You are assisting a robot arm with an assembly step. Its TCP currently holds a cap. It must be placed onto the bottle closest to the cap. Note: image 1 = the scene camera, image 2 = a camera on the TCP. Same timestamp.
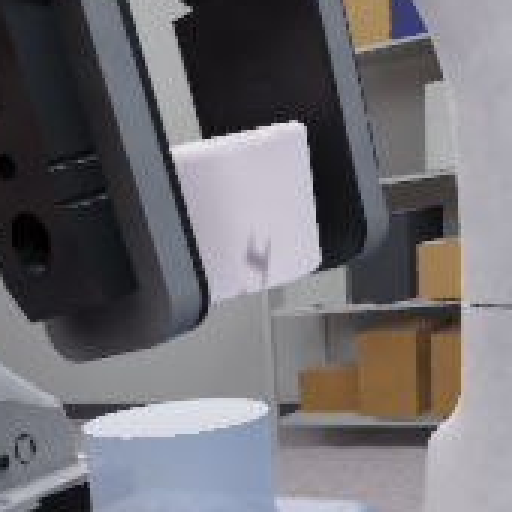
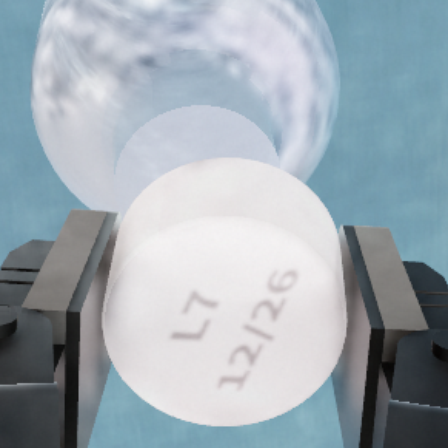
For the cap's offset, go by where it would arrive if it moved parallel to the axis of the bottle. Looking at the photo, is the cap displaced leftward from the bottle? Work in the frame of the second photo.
No
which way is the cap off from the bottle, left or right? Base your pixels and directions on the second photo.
right
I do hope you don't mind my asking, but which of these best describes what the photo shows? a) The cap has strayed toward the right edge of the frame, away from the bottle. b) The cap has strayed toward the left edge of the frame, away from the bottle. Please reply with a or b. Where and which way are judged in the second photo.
a
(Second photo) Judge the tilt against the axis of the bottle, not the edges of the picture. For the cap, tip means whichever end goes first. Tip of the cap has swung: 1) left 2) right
2
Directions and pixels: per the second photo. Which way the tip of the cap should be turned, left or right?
It should be turned to the left.
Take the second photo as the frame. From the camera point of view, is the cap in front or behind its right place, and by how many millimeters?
Behind, 4.1 mm
